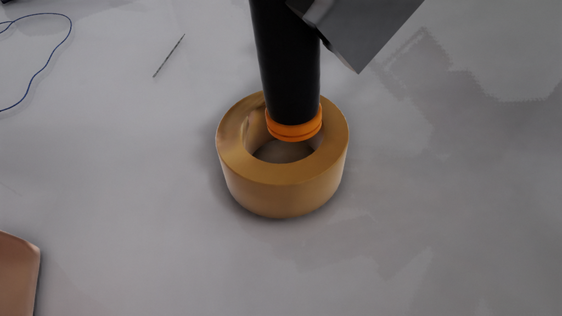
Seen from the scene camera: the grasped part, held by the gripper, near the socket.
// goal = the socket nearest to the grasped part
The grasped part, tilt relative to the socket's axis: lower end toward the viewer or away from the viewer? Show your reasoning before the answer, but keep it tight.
If it were straight, the grasped part would be seen about 44° from end-on
It's seen about 48° from end-on
Its rear end leans 48 - 44 = 4° away from the viewer, so its lower end points toward the viewer
Answer: Toward

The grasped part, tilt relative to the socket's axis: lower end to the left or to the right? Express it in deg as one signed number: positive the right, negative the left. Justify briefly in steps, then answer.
Lower end at (294, 123)
30 mm back along its center line: (287, 36)
If it were straight, that would be at (295, 40)
The difference has a component of 7.9 px to the left
At about 3.93 px/mm, that's 7.9 / 3.93 = 2.0 mm
Its rear end leans asin(2.0 / 30) = 4° that way, so its lower end points to the right
Answer: 4

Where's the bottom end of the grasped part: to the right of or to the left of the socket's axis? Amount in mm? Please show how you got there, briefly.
Lower end at (294, 123), socket at (282, 130)
Gap along the axis ≈ 2.7 mm
Pushed straight in, it lands at (294, 129)
Its miss has a component of 11.7 px to the right
Scale that way ≈ 3.03 px/mm
Offset = 11.7 / 3.03 = 3.9 mm
Answer: Right, 3.9 mm

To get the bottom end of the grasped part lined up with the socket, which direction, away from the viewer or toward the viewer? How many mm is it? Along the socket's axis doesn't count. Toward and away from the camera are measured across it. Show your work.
Lower end at (294, 123), socket at (282, 130)
Gap along the axis ≈ 2.7 mm
Pushed straight in, it lands at (294, 129)
Its miss has a component of 0.4 px away from the viewer
Scale that way ≈ 2.21 px/mm
Offset = 0.4 / 2.21 = 0.2 mm
Answer: Toward, 0.2 mm
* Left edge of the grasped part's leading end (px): (267, 125)
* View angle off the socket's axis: 43 deg
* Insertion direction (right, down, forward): [0.02, 0.62, 0.78]
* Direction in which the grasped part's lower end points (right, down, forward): [0.09, 0.67, 0.73]
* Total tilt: 5 deg
